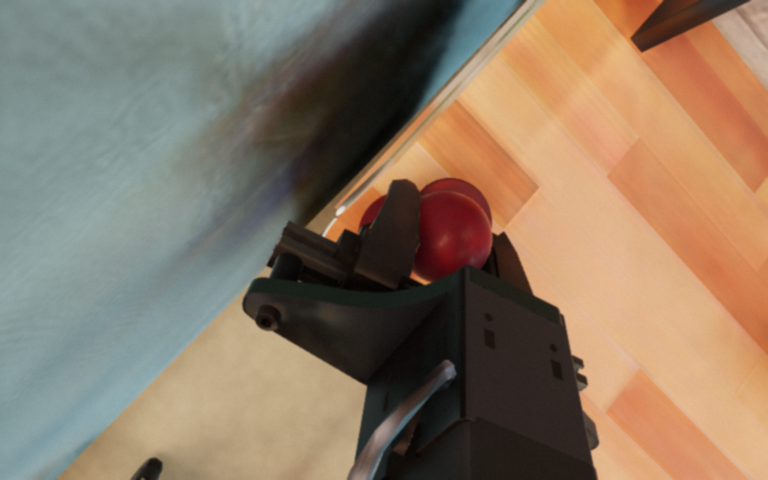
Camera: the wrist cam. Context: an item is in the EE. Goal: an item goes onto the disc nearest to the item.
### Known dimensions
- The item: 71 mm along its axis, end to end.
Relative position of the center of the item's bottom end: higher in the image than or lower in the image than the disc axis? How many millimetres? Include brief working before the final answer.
Leading end at (401, 236), disc at (451, 222)
Gap along the axis ≈ 0.9 mm
Pushed straight on, it lands at (400, 236)
Its miss has a component of 14.0 px down in the image
Scale that way ≈ 2.27 px/mm
Offset = 14.0 / 2.27 = 6.2 mm
=> 6.2 mm lower

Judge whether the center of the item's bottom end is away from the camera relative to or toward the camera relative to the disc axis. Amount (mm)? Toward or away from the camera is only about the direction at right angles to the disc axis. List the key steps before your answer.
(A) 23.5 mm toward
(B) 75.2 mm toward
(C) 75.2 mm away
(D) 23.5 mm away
Leading end at (401, 236), disc at (451, 222)
Gap along the axis ≈ 0.9 mm
Pushed straight on, it lands at (400, 236)
Its miss has a component of 50.8 px toward the camera
Scale that way ≈ 2.16 px/mm
Offset = 50.8 / 2.16 = 23.5 mm
=> A
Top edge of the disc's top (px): (451, 177)
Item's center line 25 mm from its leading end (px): (418, 237)
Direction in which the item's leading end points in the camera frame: [-0.23, -0.02, 0.97]
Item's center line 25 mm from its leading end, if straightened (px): (418, 237)
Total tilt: 0 degrees
